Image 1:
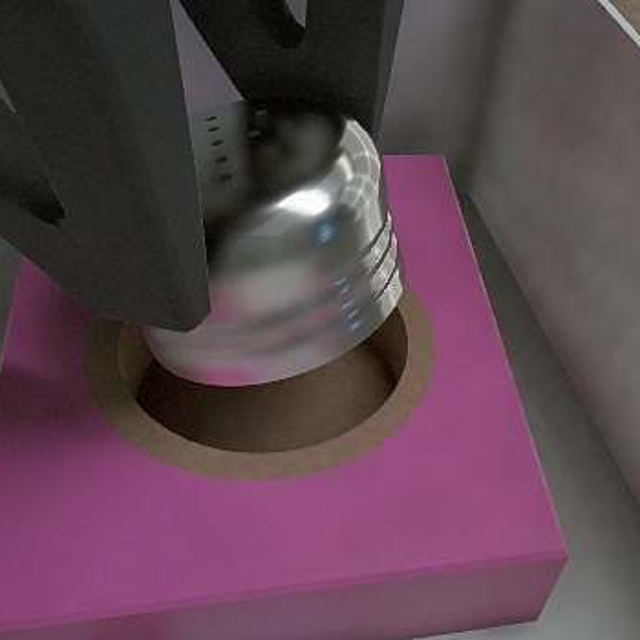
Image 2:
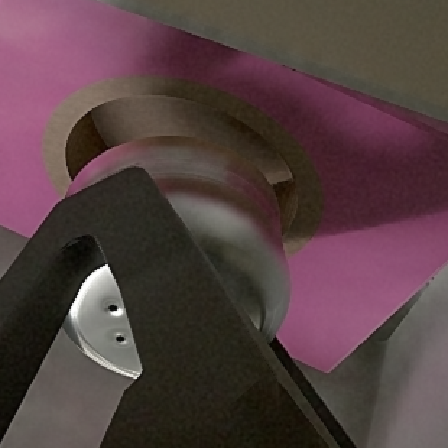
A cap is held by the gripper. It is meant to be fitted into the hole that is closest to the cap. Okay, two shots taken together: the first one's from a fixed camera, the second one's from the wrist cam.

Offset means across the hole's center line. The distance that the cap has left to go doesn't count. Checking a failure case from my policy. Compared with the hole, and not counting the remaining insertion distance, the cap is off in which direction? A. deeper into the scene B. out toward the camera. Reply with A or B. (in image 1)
A
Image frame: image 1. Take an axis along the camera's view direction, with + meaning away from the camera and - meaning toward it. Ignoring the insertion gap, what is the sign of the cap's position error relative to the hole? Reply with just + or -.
+
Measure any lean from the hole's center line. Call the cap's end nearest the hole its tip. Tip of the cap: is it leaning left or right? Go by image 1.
Right.
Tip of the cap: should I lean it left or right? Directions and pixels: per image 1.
Left.
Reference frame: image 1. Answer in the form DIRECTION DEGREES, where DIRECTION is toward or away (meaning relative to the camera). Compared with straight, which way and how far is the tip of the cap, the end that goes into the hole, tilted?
toward 10
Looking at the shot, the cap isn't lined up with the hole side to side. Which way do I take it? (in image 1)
Left
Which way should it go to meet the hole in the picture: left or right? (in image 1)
Left
